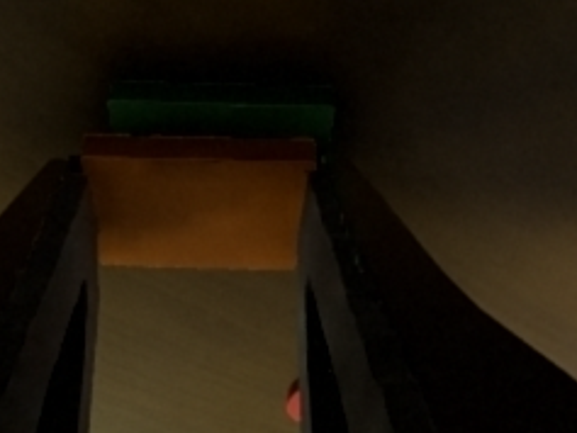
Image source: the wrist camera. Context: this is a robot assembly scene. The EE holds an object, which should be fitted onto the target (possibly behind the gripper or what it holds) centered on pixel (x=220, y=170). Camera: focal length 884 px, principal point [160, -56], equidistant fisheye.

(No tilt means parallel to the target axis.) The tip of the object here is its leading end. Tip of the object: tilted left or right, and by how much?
Left by 2°
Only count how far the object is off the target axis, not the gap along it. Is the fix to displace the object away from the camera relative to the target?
No
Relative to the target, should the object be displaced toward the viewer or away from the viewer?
Toward the viewer
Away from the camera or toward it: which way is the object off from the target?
away
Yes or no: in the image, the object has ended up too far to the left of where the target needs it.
Yes
